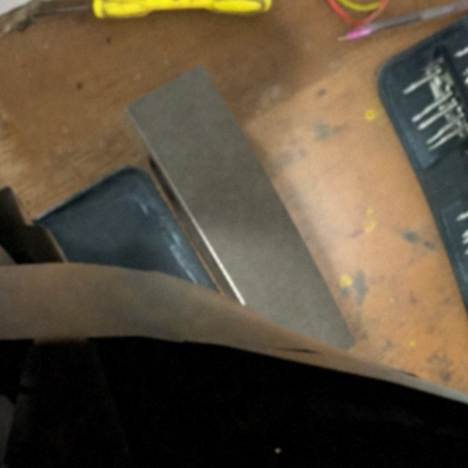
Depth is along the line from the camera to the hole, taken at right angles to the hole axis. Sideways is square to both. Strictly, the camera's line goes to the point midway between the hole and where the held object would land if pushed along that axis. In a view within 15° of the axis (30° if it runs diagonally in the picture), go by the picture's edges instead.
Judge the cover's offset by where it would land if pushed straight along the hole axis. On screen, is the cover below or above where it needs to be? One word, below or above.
above
